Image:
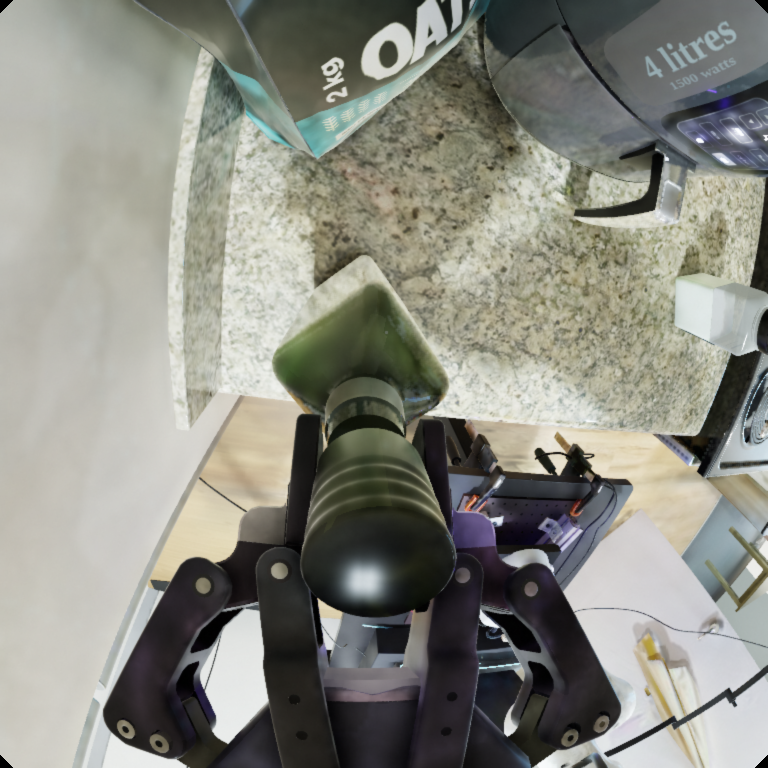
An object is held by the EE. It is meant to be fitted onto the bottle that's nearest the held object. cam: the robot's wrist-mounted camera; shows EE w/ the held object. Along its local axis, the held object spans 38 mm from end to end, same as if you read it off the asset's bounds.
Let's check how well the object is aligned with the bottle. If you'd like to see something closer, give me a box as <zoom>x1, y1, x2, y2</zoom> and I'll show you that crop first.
<zoom>270, 300, 580, 610</zoom>
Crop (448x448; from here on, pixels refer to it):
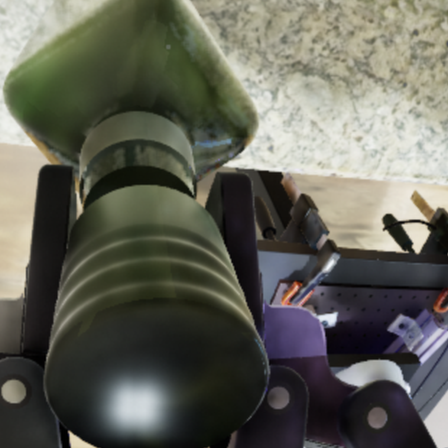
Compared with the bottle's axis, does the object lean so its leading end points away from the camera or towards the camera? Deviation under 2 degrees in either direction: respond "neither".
away
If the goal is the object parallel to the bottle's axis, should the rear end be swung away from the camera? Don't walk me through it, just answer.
yes
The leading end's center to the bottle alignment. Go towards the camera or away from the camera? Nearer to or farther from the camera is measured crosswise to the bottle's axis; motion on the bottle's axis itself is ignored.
away
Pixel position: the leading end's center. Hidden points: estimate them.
(144,257)
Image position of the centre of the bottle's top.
(139,215)
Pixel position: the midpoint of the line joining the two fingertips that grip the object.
(143,188)
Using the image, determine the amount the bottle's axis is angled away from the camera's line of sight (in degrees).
34 degrees
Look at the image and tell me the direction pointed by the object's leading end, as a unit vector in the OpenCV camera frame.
[-0.08, -0.26, 0.96]
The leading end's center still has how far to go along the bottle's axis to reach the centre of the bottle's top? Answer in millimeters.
23.6 mm
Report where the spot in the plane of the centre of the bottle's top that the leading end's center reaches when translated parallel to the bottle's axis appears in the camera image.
(140,194)
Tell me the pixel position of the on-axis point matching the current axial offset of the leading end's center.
(144,280)
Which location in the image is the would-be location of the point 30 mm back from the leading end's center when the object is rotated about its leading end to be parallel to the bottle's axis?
(154,378)
